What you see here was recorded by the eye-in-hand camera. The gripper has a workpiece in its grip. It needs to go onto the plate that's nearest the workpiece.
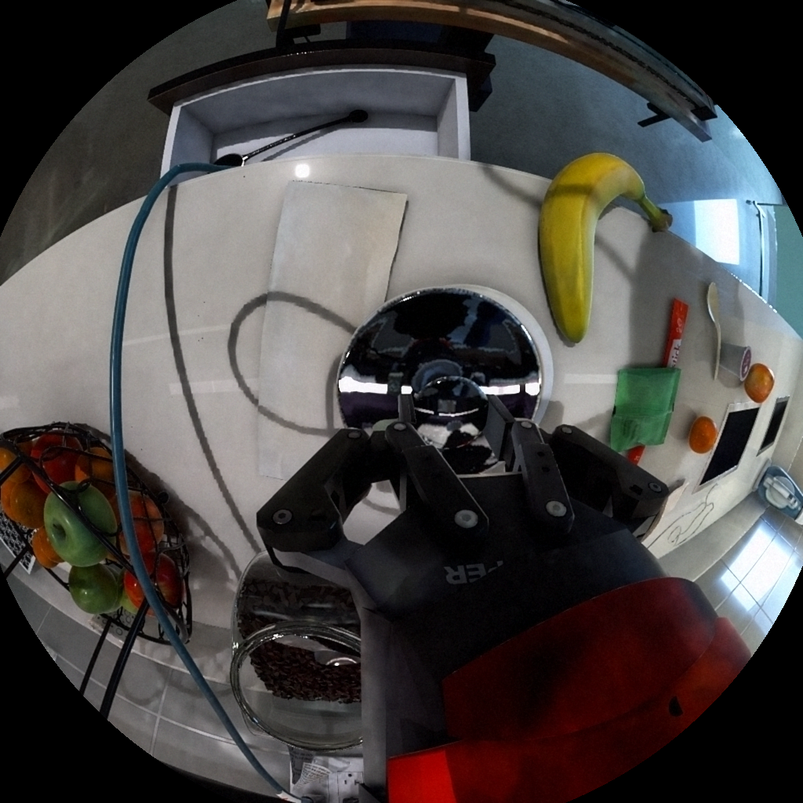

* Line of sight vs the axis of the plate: 28 degrees
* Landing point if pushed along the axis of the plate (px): [437, 384]

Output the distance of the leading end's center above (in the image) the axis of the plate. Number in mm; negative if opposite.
+8.4
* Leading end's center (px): [439, 387]

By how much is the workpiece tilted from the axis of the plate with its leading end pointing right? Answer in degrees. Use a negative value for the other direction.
+5

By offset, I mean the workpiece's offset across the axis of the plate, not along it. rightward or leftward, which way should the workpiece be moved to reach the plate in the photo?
rightward

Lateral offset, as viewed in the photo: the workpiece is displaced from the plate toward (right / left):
Left
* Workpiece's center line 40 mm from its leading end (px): [450, 413]
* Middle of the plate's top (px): [463, 395]
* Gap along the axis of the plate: 6.1 mm
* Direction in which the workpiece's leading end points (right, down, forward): [-0.02, -0.39, 0.92]
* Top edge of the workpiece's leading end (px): [443, 286]
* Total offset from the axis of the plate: 21.0 mm
